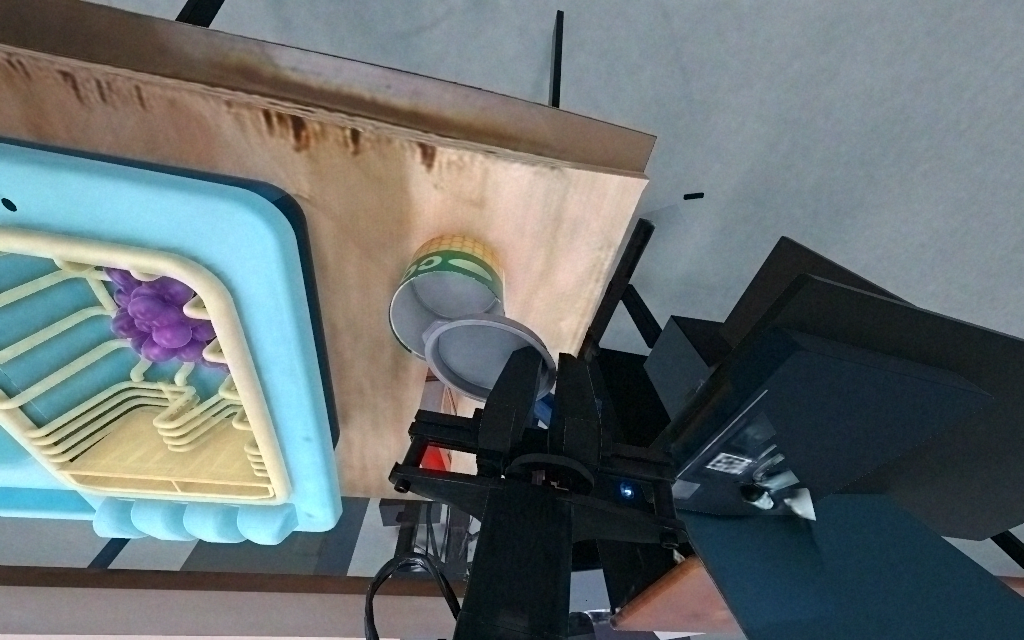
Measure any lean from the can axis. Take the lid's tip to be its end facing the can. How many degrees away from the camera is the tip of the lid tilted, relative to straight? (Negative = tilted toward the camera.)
-12°

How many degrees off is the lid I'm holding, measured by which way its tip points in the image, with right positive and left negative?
11°

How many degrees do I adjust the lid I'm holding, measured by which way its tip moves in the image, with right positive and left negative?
-11°

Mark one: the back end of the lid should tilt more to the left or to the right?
right

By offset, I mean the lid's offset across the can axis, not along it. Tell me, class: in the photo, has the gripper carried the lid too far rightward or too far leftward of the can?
It has carried it too far rightward.
